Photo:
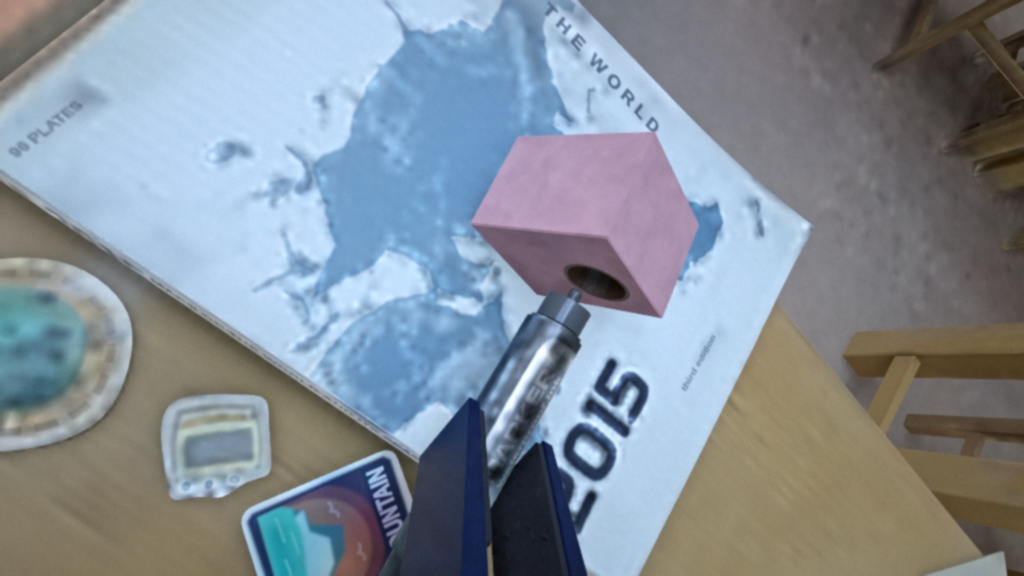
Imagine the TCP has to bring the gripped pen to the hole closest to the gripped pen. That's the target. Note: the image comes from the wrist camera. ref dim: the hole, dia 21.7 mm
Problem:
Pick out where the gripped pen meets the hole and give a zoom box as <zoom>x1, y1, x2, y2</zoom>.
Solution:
<zoom>420, 160, 730, 470</zoom>
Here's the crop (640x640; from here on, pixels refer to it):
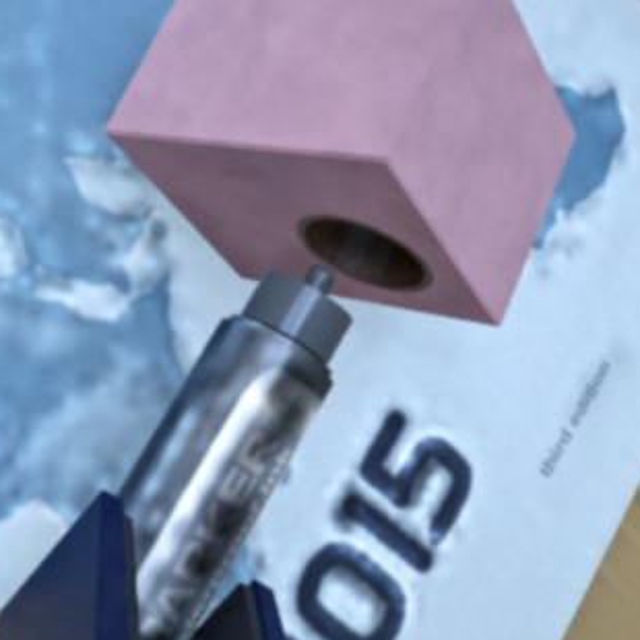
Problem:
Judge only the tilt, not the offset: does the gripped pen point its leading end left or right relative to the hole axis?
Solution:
right
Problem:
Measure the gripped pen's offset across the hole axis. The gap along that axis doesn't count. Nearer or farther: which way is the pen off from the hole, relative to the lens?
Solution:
Nearer
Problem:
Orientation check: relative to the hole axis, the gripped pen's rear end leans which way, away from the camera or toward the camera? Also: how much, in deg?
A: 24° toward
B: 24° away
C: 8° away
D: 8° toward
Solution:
C
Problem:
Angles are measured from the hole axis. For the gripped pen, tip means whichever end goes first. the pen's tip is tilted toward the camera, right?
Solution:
yes
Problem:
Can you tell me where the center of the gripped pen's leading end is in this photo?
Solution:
(326, 266)
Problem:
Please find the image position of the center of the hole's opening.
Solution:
(363, 254)
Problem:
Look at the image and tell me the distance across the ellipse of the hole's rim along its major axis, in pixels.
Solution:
129 px
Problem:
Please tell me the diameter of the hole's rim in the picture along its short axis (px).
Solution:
49 px
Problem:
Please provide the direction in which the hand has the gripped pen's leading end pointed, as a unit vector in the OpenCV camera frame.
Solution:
[0.51, -0.84, 0.17]
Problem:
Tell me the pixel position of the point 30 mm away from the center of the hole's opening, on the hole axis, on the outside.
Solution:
(292, 412)
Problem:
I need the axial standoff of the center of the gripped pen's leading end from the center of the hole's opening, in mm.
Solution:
8.0 mm
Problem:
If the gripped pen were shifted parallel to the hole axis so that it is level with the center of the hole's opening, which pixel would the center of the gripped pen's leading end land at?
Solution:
(346, 224)
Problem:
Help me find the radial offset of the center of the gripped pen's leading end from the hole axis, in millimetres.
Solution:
10.1 mm
